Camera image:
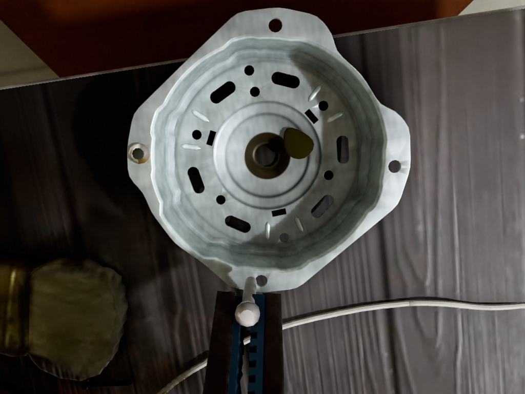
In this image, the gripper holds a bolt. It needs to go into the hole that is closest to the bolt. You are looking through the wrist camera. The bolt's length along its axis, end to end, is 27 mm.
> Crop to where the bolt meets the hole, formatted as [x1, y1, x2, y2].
[200, 240, 300, 340]
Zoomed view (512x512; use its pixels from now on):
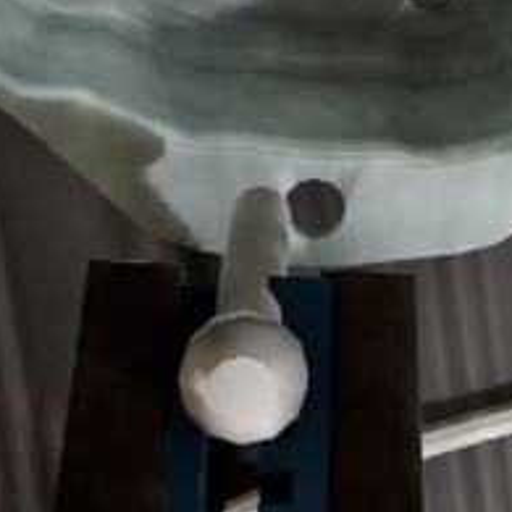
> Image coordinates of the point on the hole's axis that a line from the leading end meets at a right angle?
(313, 252)
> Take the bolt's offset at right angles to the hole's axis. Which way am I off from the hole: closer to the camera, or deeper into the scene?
Closer to the camera.
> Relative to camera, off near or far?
Near
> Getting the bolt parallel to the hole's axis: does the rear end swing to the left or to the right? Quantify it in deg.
0.6 degrees right
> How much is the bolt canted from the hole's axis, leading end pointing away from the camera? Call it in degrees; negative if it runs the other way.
0.3
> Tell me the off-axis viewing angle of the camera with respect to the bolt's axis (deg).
21.4
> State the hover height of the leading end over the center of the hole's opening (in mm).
8.2
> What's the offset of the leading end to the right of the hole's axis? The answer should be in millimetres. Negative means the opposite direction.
-3.8
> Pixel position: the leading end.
(260, 211)
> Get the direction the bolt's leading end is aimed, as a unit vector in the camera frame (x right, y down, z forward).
[0.01, -0.16, 0.99]
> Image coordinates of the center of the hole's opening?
(314, 209)
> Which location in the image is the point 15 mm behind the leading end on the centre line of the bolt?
(251, 300)
